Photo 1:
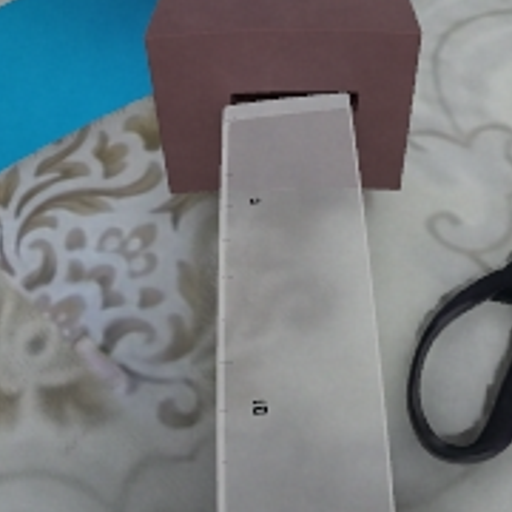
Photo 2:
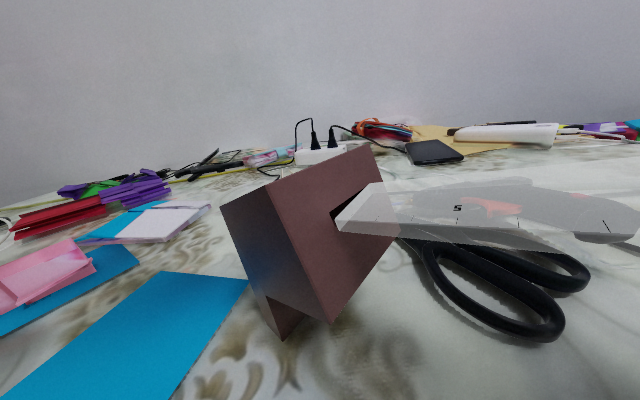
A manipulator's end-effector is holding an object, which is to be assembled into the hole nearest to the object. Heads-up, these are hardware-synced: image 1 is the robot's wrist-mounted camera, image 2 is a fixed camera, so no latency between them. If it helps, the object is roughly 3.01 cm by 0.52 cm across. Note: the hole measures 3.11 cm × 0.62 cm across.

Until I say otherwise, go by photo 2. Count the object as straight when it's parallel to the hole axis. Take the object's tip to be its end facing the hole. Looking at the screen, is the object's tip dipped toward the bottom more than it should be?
No
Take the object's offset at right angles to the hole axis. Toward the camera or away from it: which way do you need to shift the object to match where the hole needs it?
Away
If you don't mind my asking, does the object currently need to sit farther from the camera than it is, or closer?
farther
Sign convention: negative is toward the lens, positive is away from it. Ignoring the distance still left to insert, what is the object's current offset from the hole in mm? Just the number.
-1.7
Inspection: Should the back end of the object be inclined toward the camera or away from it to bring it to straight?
The back end should be inclined 4° toward the camera.
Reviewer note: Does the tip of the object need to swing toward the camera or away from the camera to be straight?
The tip needs to swing 4° away from the camera.
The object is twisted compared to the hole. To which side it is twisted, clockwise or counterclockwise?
Counterclockwise
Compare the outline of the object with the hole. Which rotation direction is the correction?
Clockwise
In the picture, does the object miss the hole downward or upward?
It misses downward in the picture.
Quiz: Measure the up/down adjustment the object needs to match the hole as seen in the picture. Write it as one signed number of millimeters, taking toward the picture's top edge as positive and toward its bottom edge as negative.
+0.7 mm
